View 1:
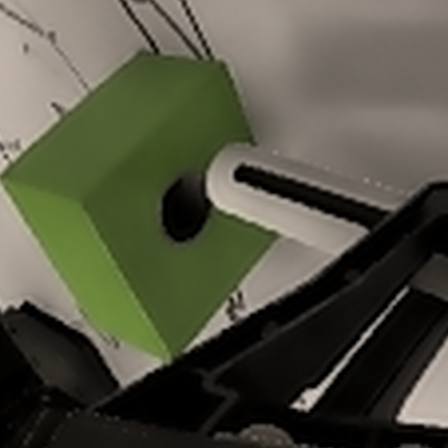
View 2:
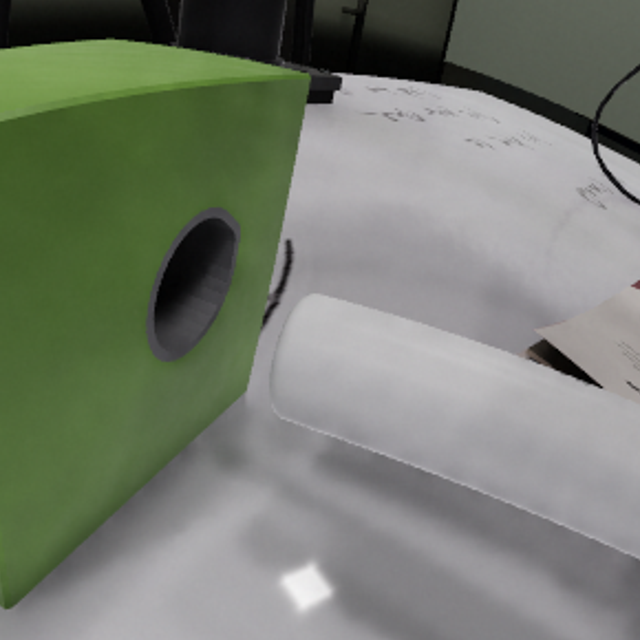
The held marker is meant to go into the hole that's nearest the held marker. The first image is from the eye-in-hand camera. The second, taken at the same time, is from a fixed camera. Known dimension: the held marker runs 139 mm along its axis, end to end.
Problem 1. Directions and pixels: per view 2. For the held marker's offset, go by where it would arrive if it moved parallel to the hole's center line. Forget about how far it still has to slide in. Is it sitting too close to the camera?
No
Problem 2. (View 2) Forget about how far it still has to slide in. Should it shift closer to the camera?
Yes
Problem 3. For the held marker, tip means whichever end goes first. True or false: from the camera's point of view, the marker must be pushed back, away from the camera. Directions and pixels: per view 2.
False
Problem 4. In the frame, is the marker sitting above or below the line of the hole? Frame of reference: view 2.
Below
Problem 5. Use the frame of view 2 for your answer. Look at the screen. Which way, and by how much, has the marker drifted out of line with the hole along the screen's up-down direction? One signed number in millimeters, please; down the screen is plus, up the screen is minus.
+3 mm
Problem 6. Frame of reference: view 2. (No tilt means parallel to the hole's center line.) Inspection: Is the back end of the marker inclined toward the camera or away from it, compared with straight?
The back end is inclined 2° toward the camera.
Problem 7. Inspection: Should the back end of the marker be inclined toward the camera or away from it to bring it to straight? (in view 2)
The back end should be inclined 2° away from the camera.
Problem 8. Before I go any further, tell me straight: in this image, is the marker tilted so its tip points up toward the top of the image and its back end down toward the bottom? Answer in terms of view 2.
No
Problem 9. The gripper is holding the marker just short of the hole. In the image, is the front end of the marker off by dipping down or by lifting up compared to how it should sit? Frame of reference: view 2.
down
